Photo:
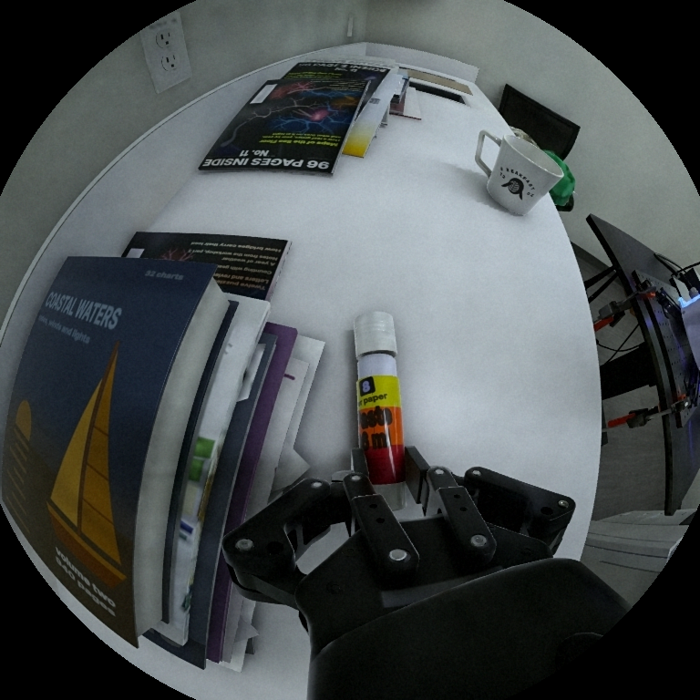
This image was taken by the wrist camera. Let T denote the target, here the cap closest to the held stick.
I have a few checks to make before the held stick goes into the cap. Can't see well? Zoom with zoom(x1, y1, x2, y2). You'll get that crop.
zoom(250, 330, 460, 540)
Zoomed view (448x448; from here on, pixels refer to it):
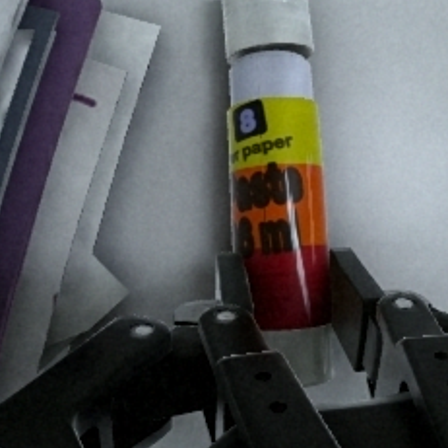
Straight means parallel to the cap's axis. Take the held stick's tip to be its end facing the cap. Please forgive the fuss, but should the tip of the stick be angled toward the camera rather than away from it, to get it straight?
Yes
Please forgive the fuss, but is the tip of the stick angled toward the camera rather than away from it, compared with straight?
No
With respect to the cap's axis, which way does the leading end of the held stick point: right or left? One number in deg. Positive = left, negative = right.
-1
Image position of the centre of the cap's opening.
(270, 57)
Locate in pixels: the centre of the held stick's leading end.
(269, 63)
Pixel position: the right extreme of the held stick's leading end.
(306, 60)
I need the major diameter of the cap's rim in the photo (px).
82
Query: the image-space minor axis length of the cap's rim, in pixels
25
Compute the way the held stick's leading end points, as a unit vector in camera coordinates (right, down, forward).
[-0.03, -0.92, 0.39]
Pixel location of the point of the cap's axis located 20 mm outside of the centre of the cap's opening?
(276, 117)
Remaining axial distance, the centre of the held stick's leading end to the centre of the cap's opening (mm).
1.3 mm
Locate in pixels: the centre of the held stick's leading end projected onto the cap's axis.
(270, 61)
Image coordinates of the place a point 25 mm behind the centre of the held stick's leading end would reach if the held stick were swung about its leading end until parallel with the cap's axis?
(276, 137)
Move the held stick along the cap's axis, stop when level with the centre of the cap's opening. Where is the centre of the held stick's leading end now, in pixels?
(269, 59)
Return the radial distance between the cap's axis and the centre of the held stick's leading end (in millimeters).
1.6
